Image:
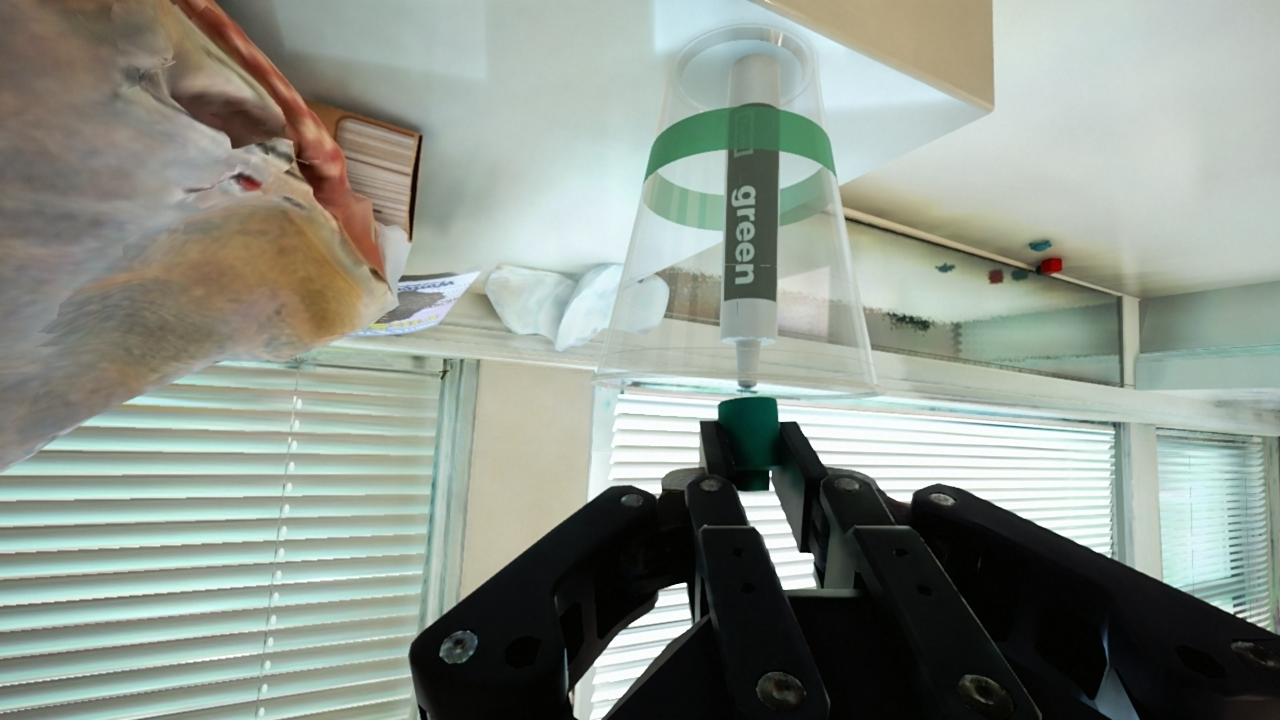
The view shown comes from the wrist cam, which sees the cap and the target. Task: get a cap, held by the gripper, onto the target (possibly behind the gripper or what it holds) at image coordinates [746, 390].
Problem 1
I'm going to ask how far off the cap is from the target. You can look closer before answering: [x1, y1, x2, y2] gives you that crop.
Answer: [670, 360, 810, 500]
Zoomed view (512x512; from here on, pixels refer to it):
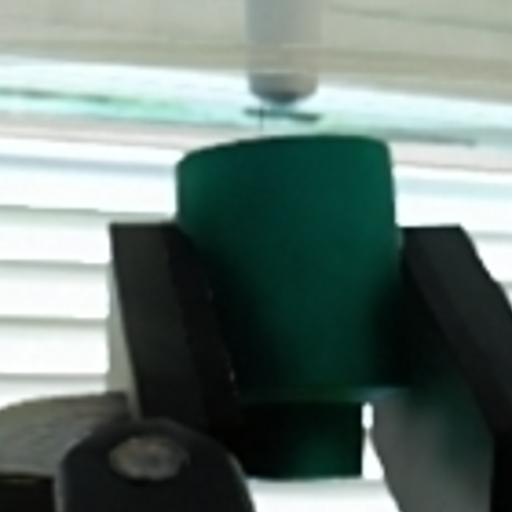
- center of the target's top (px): (281, 109)
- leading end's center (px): (280, 150)
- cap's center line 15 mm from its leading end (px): (290, 328)
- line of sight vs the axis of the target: 86 degrees
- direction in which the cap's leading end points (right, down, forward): [0.00, -0.96, 0.27]
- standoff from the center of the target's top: 3.6 mm
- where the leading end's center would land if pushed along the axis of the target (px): (282, 108)
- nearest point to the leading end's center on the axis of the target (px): (280, 151)
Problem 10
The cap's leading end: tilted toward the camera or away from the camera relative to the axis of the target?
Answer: away
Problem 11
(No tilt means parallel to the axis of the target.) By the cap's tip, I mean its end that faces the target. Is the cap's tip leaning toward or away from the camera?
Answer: It's leaning away from the camera.
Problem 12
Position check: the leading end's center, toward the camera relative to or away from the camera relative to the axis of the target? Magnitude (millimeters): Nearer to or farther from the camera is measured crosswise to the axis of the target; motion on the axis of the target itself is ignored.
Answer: Hard to tell from this view: probably between 19.0 mm toward and 1.0 mm away. I'd look again from closer, or from another side.
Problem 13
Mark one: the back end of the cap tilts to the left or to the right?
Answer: right
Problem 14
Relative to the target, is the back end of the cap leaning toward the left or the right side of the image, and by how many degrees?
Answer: Toward the right side, 5 degrees
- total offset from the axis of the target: 1.9 mm
